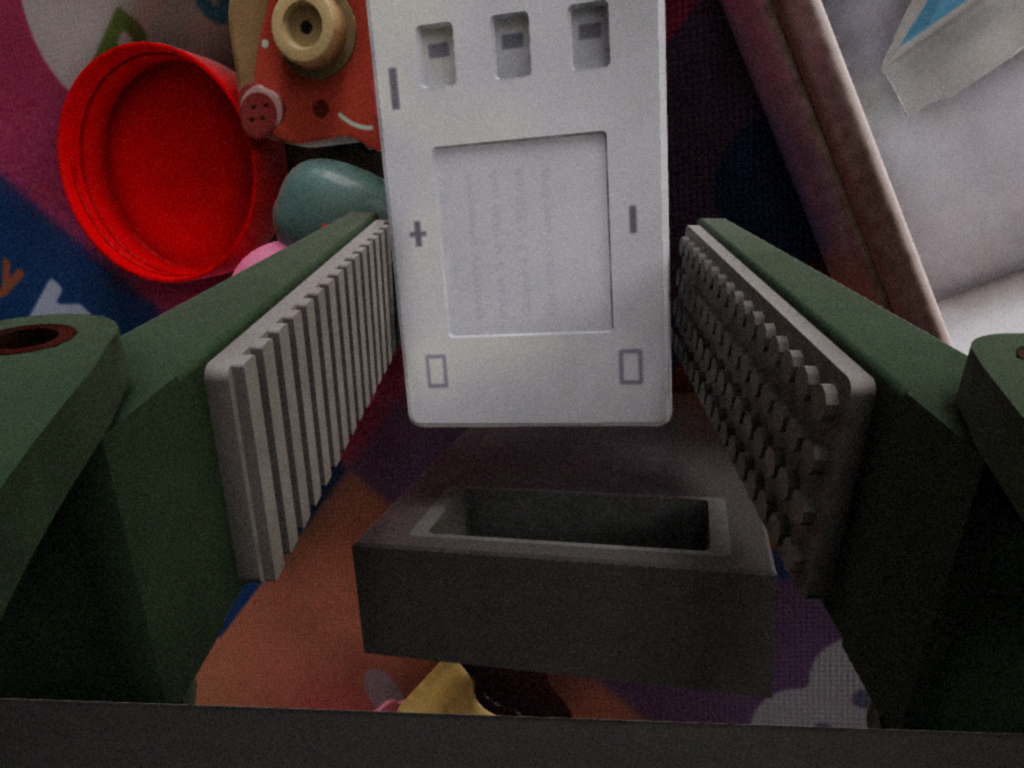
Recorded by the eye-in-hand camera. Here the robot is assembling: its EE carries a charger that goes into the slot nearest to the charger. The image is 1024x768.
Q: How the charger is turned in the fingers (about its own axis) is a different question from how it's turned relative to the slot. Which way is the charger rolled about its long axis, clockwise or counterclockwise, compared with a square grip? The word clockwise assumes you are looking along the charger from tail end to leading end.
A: clockwise
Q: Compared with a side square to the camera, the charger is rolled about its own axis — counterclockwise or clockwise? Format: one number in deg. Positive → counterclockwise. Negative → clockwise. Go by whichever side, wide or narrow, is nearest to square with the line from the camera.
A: -11
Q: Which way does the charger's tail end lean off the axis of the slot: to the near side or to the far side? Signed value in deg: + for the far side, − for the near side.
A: 1
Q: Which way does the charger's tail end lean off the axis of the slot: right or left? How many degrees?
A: left, 1°
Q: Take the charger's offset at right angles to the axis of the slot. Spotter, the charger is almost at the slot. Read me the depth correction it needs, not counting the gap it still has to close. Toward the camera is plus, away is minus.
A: +7.8 mm
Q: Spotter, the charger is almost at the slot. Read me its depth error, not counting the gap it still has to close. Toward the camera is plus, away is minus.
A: -7.8 mm
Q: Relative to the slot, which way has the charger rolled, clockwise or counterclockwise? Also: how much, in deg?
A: counterclockwise, 2°
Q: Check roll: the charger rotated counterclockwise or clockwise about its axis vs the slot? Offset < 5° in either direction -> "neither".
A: neither
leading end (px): [543, 413]
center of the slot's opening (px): [571, 516]
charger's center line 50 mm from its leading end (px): [526, 115]
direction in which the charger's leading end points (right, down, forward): [0.07, 0.97, 0.22]
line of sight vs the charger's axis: 75°
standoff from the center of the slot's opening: 16.1 mm
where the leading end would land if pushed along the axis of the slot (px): [547, 498]
